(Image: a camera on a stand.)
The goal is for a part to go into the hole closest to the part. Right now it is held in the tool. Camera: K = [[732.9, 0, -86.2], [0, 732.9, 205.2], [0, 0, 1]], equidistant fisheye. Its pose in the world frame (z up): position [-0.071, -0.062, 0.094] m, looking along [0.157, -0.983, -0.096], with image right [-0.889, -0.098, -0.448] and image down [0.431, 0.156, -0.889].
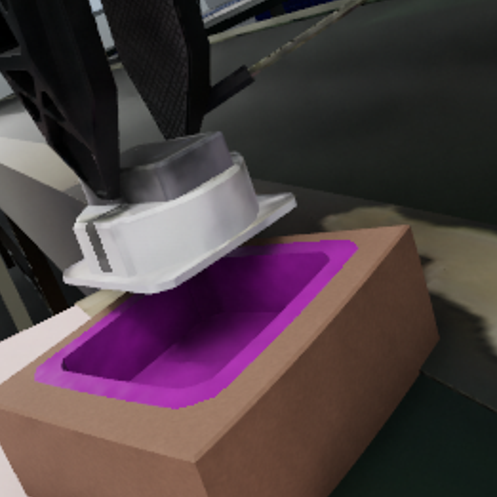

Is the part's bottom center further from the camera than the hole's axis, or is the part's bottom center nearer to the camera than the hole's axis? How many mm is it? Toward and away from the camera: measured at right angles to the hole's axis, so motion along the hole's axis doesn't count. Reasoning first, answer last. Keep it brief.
Bottom at [180, 247], hole at [194, 312]
Gap along the axis ≈ 6.3 mm
Pushed straight in, it lands at [189, 269]
Its miss has a component of 41.7 px further from the camera
Scale that way ≈ 1.46 px/mm
Offset = 41.7 / 1.46 = 28.6 mm
Final answer: 28.6 mm further
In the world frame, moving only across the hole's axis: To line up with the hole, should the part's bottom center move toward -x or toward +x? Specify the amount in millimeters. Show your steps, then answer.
Move to the right ≈ -2.9 mm, along [-0.99, 0.14, 0.00]
Move further from the camera ≈ -28.5 mm, along [-0.14, -0.99, 0.00]
x: -2.9 × -0.99 + -28.5 × -0.14 = 6.9 mm
Final answer: 6.9 mm +x
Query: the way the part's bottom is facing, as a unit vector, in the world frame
[0.06, 0.01, -1.00]
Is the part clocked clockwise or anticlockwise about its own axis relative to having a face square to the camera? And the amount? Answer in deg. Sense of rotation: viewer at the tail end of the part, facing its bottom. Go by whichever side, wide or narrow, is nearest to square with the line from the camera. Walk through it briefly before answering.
Across its bottom, its midline runs from [104, 293] to [245, 206]
Square to the camera, that would run from [88, 281] to [272, 212]
So it's rolled about 35° anticlockwise
Final answer: 35 degrees anticlockwise
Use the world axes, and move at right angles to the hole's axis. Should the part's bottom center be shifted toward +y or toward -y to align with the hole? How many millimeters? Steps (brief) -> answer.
Move to the right ≈ -2.9 mm, along [-0.99, 0.14, 0.00]
Move further from the camera ≈ -28.5 mm, along [-0.14, -0.99, 0.00]
y: -2.9 × 0.14 + -28.5 × -0.99 = 27.8 mm
Final answer: 27.8 mm +y
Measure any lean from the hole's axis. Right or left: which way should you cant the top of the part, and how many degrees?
Left, 3 degrees
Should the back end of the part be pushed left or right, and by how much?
Left, 3°
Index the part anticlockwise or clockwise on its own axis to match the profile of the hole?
Anticlockwise
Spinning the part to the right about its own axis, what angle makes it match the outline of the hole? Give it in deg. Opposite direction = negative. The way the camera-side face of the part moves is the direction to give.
6
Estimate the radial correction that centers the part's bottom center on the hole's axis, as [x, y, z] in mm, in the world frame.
[7.0, 27.8, 0.0]
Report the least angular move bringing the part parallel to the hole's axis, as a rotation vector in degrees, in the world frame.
[-1, 3, 0]
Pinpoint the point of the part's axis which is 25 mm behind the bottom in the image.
[147, 157]
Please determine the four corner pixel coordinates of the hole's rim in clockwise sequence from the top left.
[48, 368], [190, 259], [340, 249], [197, 393]
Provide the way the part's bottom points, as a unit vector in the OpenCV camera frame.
[0.40, 0.91, 0.10]
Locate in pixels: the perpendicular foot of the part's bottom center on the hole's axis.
[184, 288]
